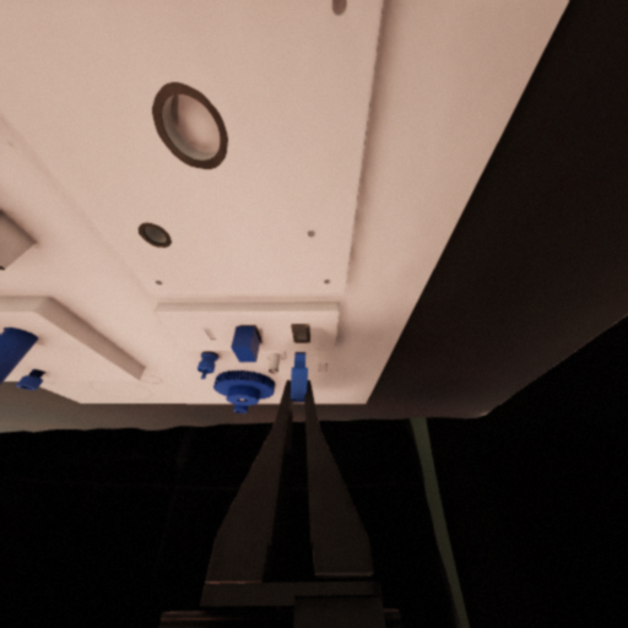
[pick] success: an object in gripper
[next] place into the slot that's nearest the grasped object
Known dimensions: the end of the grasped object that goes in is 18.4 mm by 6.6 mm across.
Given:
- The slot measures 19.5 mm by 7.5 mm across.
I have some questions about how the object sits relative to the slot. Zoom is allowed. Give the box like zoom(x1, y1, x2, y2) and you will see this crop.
zoom(220, 280, 360, 420)
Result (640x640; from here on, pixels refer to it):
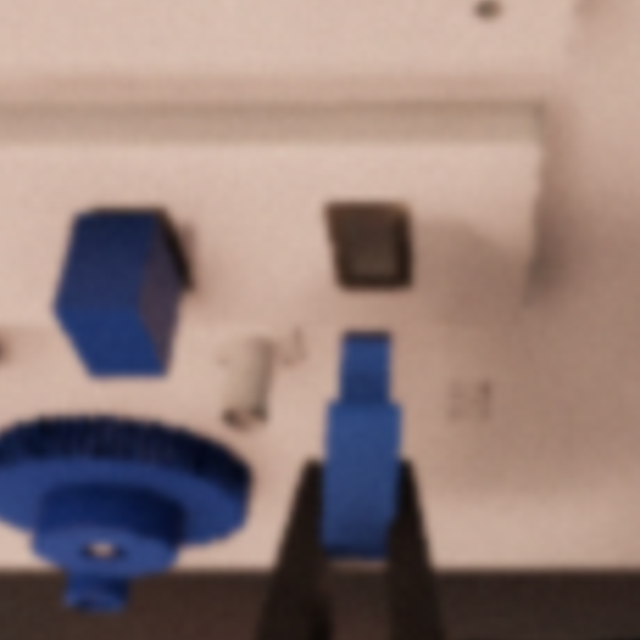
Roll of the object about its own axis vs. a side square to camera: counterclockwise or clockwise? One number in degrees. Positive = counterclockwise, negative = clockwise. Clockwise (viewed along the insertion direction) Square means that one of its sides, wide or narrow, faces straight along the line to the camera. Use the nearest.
-2
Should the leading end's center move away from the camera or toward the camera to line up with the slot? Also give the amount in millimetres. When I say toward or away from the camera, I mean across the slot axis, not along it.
Away, 6 mm
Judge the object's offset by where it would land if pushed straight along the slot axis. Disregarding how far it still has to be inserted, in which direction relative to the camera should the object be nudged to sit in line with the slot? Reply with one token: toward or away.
away
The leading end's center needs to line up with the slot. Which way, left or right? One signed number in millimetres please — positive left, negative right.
0
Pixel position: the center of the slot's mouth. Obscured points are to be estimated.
[371, 248]
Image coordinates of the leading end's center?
[364, 354]
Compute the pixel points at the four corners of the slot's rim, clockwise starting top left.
[342, 212], [392, 212], [397, 281], [351, 281]
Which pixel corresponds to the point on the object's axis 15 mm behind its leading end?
[360, 464]
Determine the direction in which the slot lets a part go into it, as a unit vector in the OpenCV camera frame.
[0.00, -0.79, 0.61]
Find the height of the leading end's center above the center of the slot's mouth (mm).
21 mm
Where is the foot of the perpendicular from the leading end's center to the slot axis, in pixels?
[365, 374]
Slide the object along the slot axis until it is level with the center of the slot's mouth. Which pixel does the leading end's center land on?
[369, 227]
